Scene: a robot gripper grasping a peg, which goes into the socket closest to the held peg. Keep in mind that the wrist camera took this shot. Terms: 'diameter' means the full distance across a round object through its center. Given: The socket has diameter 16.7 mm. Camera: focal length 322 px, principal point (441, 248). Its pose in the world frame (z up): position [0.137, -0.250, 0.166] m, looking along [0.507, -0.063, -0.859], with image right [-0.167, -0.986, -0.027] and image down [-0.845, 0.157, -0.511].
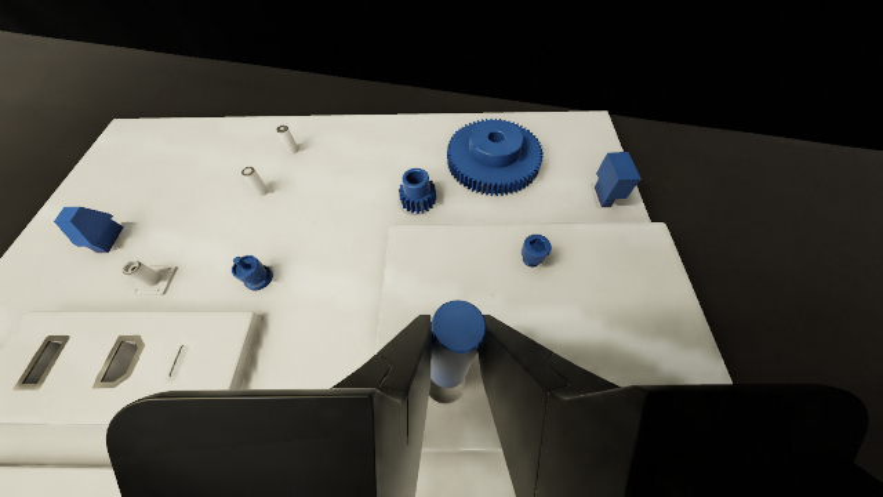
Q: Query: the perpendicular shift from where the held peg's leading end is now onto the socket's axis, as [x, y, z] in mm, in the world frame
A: [-4.1, 1.8, 0.0]
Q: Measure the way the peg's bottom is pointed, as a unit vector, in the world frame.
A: [-0.05, 0.09, -0.99]
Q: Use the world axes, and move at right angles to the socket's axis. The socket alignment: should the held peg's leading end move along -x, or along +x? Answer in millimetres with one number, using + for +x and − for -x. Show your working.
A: Move right ≈ -1.1 mm, along [-0.17, -0.99, 0.00]
Move down in the image ≈ 4.4 mm, along [-0.99, 0.17, 0.00]
x: -1.1 × -0.17 + 4.4 × -0.99 = -4.2 mm
Answer: -4.2
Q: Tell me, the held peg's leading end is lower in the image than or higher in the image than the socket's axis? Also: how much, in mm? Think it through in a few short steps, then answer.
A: Bottom at (447, 367), socket at (445, 381)
Gap along the axis ≈ 5.0 mm
Pushed straight in, it lands at (447, 370)
Its miss has a component of 10.9 px up in the image
Scale that way ≈ 2.5 px/mm
Offset = 10.9 / 2.5 = 4.4 mm
Answer: 4.4 mm higher
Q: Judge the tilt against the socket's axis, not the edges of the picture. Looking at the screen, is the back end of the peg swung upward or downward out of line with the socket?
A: upward
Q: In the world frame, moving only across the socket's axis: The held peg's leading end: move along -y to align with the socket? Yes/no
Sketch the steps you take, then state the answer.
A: Move right ≈ -1.1 mm, along [-0.17, -0.99, 0.00]
Move down in the image ≈ 4.4 mm, along [-0.99, 0.17, 0.00]
y: -1.1 × -0.99 + 4.4 × 0.17 = 1.8 mm
Answer: No
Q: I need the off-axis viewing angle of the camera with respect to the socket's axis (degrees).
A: 8
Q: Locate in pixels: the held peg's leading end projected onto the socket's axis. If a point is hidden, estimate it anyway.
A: (444, 379)
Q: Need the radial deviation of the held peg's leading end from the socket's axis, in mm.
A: 4.5
